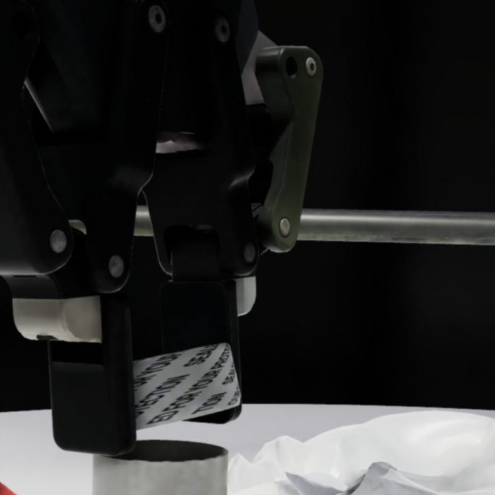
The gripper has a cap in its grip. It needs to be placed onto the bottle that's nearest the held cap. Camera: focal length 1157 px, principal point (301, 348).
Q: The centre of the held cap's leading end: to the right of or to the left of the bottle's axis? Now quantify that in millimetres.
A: 1.0 mm right

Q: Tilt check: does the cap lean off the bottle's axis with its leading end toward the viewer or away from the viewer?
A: Toward

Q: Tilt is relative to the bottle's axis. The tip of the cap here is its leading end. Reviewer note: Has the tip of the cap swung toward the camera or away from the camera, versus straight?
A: The tip has swung 5.9° toward the camera.

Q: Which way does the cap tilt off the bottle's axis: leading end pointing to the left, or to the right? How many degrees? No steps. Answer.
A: 13.7 degrees right

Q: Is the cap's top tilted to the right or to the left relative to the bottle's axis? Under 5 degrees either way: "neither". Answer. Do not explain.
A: Left

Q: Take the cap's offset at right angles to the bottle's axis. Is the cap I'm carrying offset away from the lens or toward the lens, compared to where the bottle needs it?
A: It's offset away from the lens.
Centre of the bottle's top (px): (161, 450)
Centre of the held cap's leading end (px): (165, 421)
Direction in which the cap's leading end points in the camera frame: [0.21, 0.98, 0.00]
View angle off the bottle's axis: 80.5 degrees
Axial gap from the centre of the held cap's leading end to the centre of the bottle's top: 6.6 mm
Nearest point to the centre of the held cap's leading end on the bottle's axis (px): (161, 424)
